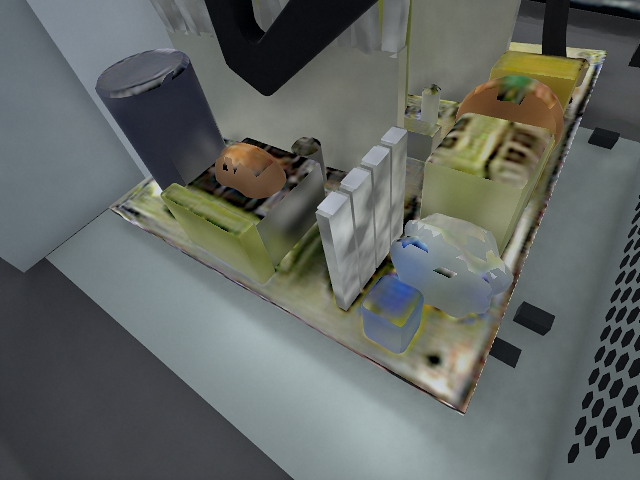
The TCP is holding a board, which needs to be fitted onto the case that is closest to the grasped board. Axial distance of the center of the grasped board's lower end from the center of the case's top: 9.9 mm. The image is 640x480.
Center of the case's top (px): [352, 198]
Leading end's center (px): [373, 129]
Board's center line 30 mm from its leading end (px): [369, 32]
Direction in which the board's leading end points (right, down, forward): [0.15, 0.63, 0.76]
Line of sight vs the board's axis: 56°
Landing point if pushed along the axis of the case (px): [372, 152]
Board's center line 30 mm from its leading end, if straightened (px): [377, 34]
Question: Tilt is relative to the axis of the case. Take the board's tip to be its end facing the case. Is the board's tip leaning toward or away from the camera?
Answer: It's leaning toward the camera.
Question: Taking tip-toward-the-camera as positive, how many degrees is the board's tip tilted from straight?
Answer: 3 degrees
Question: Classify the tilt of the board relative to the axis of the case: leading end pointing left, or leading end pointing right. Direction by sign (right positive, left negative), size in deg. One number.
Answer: 4
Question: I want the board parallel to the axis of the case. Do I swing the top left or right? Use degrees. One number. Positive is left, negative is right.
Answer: -4
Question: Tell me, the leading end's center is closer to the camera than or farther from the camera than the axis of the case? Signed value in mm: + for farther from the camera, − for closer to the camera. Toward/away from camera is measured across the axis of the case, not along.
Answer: 22
